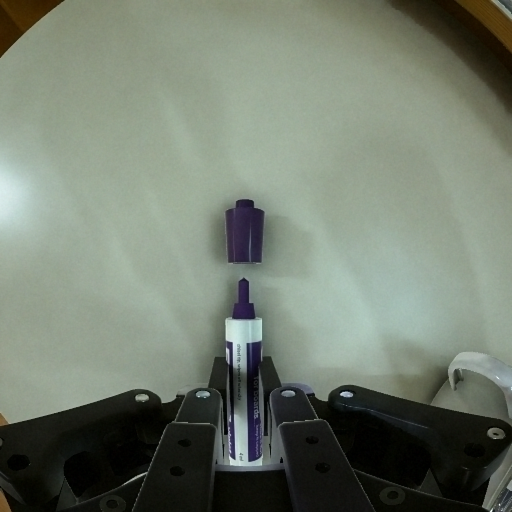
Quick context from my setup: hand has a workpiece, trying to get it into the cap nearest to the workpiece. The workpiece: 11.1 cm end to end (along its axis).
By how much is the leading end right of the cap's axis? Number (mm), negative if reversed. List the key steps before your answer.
Leading end at (243, 277), cap at (244, 263)
Gap along the axis ≈ 6.4 mm
Pushed straight in, it lands at (243, 263)
Its miss has a component of 1.0 px left
Scale that way ≈ 2.17 px/mm
Offset = 1.0 / 2.17 = 0.5 mm
=> -0.5

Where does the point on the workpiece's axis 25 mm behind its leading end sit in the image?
(243, 330)

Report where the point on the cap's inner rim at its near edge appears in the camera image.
(244, 262)

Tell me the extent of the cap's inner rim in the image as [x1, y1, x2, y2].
[232, 262, 256, 263]

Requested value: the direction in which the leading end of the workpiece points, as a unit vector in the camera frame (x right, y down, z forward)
[0.00, -0.99, 0.15]

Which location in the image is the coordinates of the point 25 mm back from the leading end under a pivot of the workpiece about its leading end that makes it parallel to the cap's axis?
(244, 330)

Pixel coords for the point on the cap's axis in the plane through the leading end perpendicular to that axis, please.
(244, 277)
